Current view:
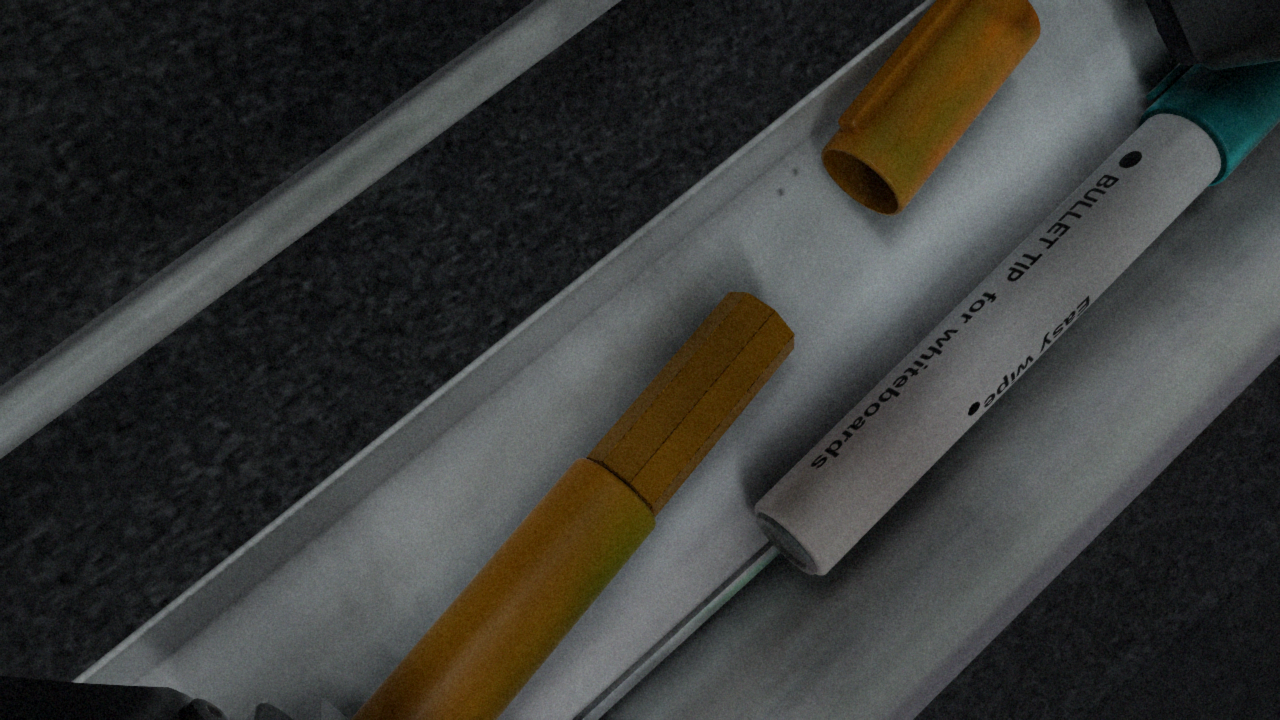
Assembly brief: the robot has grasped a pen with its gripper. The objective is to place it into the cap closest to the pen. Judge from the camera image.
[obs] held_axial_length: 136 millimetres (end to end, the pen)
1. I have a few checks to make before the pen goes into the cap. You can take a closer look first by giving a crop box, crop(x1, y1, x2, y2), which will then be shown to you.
crop(500, 90, 1090, 680)
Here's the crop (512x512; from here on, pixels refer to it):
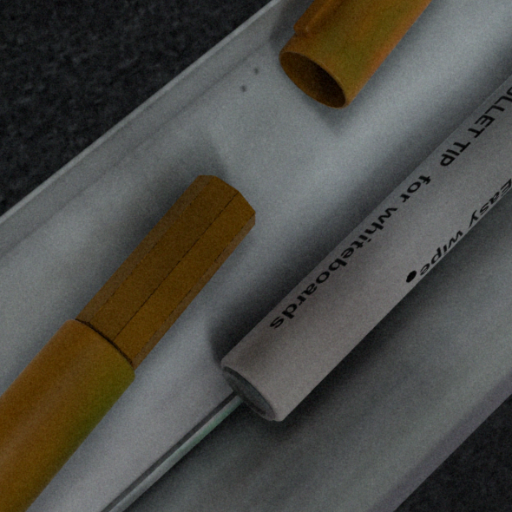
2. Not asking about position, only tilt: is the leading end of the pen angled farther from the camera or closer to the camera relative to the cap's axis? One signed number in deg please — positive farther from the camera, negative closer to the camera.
9
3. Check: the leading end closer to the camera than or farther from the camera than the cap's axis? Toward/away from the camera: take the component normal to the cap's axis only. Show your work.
Leading end at [226, 200], cap at [312, 80]
Gap along the axis ≈ 27.1 mm
Pushed straight in, it lands at [317, 92]
Its miss has a component of 6.5 px farther from the camera
Scale that way ≈ 1.97 px/mm
Offset = 6.5 / 1.97 = 3.3 mm
Answer: Farther
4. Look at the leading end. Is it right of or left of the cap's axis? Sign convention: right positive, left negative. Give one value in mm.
2.1
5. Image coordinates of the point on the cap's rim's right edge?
[343, 105]
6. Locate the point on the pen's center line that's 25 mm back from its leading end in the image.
[142, 300]
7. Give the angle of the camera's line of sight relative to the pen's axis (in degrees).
68
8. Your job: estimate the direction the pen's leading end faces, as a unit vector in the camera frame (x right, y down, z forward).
[0.63, -0.72, 0.29]
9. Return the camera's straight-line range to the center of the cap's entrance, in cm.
19.9 cm
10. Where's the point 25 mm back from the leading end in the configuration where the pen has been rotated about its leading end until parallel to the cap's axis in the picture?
[140, 303]
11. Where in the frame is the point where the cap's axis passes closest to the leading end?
[220, 189]
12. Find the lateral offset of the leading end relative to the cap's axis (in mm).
3.9
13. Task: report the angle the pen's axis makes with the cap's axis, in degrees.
9
